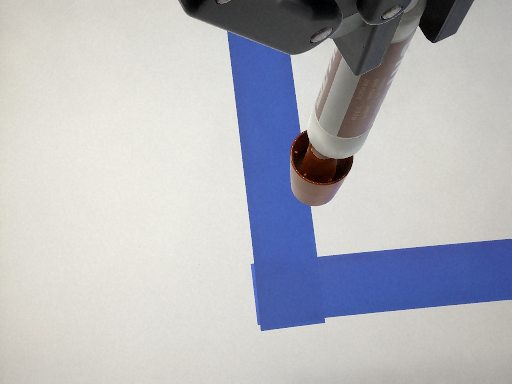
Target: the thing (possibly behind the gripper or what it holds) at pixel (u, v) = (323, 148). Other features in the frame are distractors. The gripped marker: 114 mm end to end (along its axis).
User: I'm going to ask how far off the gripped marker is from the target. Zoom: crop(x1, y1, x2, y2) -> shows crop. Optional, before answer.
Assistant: crop(270, 100, 400, 230)
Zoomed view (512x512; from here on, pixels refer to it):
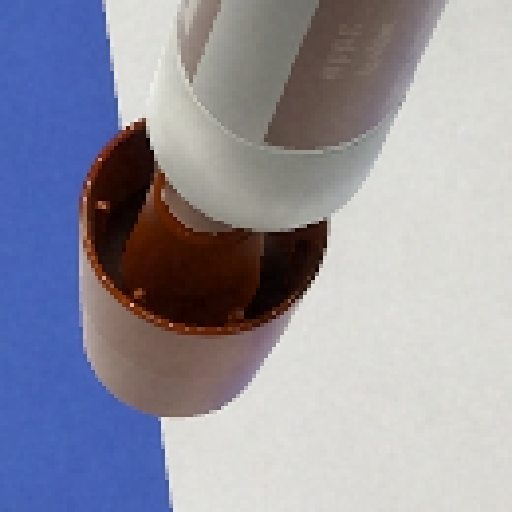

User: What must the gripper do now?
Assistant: Tilt the gripped marker's rear end 2° left and 3° farther from the camera, pivoting on its bottom. Move the gripped marker 2.3 mm left and 5.0 mm closer to the camera. Then guide it straight on.
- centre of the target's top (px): [211, 191]
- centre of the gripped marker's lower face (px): [263, 122]
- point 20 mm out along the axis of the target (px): [241, 79]

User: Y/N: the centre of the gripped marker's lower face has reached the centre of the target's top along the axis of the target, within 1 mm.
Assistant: no
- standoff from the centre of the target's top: 3.4 mm
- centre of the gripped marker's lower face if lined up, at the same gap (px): [216, 172]
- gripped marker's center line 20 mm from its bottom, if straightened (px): [295, 7]
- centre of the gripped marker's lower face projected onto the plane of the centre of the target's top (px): [257, 141]
